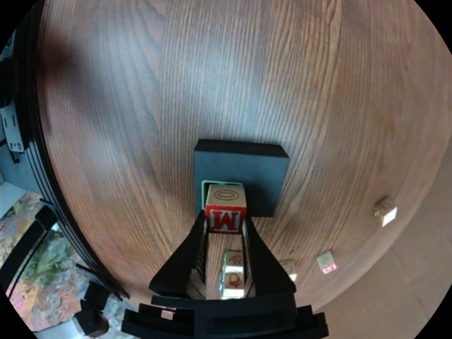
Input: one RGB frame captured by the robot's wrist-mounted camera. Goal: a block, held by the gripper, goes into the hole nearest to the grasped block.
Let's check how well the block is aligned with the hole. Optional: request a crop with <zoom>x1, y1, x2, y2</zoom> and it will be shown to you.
<zoom>180, 160, 280, 260</zoom>
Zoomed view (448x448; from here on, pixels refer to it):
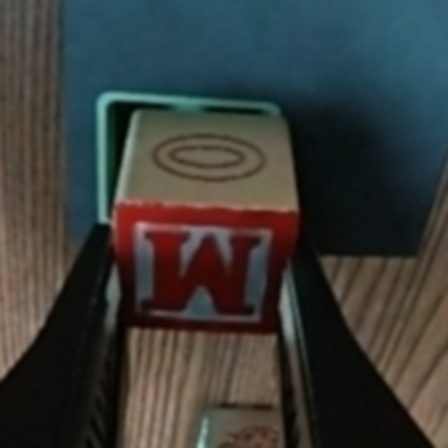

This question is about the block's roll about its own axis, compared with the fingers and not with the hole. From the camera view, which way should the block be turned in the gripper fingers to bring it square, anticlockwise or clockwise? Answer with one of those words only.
anticlockwise
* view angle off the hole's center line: 38°
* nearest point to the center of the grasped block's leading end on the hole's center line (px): (184, 173)
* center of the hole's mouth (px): (184, 169)
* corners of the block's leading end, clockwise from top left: (132, 106), (289, 114), (274, 233), (133, 226)
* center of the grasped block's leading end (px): (207, 173)
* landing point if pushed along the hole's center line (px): (207, 170)

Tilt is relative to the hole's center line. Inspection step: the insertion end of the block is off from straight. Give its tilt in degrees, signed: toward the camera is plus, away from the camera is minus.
-3°

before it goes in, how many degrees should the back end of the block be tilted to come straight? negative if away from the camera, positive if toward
-3°
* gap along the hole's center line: 1 mm

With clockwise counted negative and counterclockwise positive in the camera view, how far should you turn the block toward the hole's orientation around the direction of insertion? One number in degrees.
-2°

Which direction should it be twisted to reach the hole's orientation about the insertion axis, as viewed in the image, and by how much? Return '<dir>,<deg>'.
clockwise,2
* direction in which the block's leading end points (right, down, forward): [0.03, -0.44, 0.90]

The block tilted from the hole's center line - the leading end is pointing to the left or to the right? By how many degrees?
right, 1°

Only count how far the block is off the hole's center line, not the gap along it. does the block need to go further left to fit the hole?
yes

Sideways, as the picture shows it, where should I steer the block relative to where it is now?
Further left
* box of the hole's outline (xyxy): [105, 98, 273, 231]
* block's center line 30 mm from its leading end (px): (202, 275)
